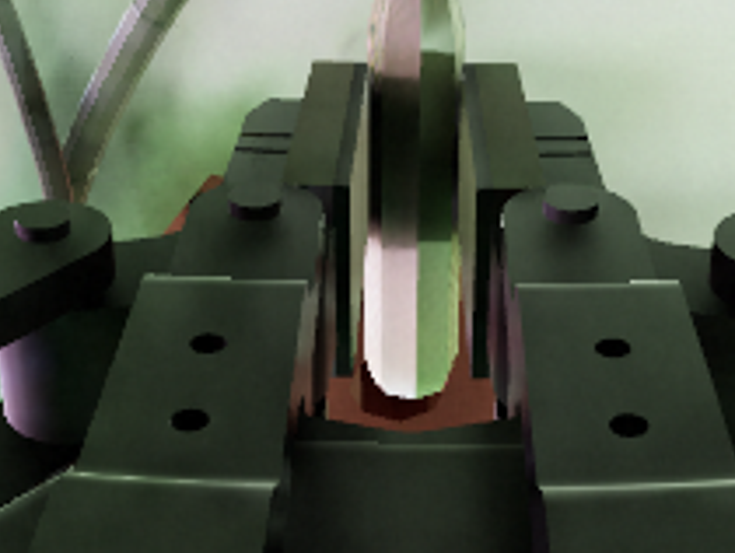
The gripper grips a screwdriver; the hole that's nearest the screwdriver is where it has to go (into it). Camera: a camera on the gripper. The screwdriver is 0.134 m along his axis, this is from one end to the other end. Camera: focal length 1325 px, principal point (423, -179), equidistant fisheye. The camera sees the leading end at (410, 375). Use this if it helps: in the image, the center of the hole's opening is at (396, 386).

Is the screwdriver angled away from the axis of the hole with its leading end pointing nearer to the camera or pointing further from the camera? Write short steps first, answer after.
If it were straight, the screwdriver would be seen about 48° from end-on
It's seen about 56° from end-on
Its rear end leans 56 - 48 = 8° further from the camera, so its leading end points nearer to the camera
Final answer: Nearer

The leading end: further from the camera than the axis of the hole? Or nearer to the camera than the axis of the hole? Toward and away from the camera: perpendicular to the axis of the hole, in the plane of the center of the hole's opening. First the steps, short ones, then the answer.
Leading end at (410, 375), hole at (396, 386)
Gap along the axis ≈ 8.3 mm
Pushed straight in, it lands at (411, 420)
Its miss has a component of 33.6 px nearer to the camera
Scale that way ≈ 4.9 px/mm
Offset = 33.6 / 4.9 = 6.9 mm
Final answer: Nearer

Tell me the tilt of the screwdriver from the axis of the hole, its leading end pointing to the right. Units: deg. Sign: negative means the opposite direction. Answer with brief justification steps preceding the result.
Leading end at (410, 375)
50 mm back along its center line: (412, 15)
If it were straight, that would be at (411, 39)
The difference has a component of 1.9 px to the right
At about 8.79 px/mm, that's 1.9 / 8.79 = 0.2 mm
Its rear end leans asin(0.2 / 50) = 0° that way
Final answer: 0

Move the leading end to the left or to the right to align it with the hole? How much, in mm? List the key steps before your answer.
Leading end at (410, 375), hole at (396, 386)
Gap along the axis ≈ 8.3 mm
Pushed straight in, it lands at (411, 420)
Its miss has a component of 14.3 px to the right
Scale that way ≈ 7.4 px/mm
Offset = 14.3 / 7.4 = 1.9 mm
Final answer: Left, 1.9 mm

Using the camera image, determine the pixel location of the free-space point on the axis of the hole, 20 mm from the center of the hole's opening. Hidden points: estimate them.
(395, 274)

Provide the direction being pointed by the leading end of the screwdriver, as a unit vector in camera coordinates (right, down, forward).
[-0.01, 0.98, 0.17]

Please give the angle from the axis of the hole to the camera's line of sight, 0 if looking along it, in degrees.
48°

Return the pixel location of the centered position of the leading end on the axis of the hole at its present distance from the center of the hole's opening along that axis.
(396, 342)
